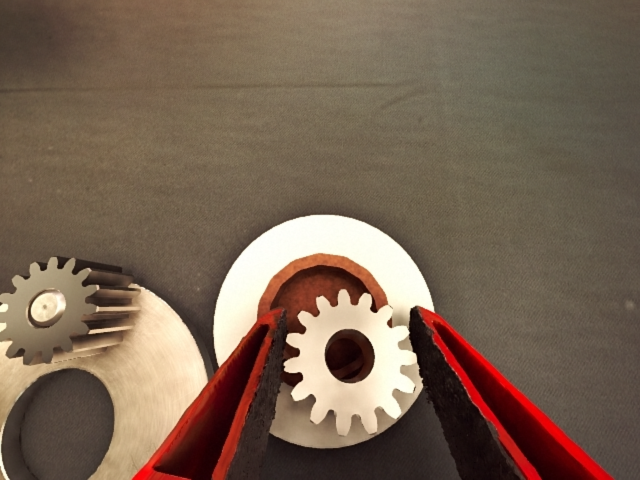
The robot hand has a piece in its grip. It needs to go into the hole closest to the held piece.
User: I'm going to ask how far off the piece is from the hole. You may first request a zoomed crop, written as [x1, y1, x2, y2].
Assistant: [220, 170, 530, 480]
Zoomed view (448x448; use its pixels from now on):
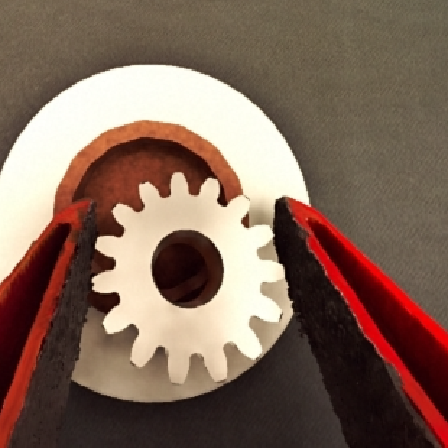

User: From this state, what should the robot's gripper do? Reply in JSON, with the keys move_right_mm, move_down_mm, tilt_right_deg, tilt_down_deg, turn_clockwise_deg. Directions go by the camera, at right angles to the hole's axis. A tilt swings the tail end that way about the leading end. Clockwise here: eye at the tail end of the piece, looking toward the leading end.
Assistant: {"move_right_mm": -8.6, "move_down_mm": -14.4, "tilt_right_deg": 0, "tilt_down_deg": 13, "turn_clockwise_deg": 0}

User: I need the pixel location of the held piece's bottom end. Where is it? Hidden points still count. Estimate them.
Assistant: (180,272)

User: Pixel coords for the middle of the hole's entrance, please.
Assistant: (149,216)

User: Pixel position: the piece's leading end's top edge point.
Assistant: (177,195)

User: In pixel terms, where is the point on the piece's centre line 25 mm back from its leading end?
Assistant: (187,267)

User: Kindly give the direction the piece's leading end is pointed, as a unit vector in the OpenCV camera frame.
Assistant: [0.03, 0.45, 0.89]

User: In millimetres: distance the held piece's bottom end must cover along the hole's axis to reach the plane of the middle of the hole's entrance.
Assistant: Unclear from nearly end-on: about 0 to 9 mm. A side view would settle it.

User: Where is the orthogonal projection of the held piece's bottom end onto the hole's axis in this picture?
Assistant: (149,217)

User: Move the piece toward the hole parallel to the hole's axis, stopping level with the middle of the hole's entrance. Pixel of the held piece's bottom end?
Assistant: (179,268)
